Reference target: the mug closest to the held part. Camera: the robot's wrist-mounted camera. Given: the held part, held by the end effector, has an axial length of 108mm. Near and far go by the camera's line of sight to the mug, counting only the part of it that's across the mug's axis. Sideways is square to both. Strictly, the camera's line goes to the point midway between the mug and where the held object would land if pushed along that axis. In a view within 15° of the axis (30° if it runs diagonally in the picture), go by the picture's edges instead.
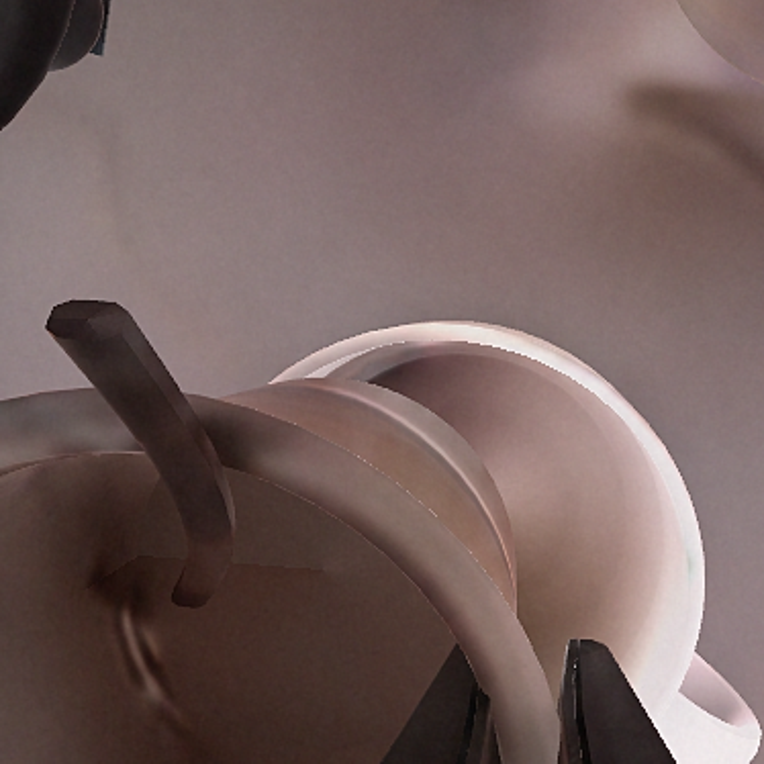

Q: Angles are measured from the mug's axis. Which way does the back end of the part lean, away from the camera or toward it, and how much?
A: Toward the camera, 4 degrees.
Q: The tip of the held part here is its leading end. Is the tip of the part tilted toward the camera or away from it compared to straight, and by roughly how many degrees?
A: Away from the camera, 4°
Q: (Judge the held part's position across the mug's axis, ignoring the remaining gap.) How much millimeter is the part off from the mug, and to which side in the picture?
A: 21.4 mm to the left
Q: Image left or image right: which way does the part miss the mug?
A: Image left
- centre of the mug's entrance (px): (440, 587)
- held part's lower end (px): (325, 566)
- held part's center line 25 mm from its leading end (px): (290, 613)
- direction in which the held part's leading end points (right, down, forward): [0.01, -0.08, 1.00]
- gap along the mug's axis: 5.5 mm
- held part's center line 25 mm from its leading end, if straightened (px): (287, 625)
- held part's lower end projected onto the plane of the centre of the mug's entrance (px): (332, 555)
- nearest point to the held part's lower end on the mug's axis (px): (436, 599)
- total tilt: 5 degrees
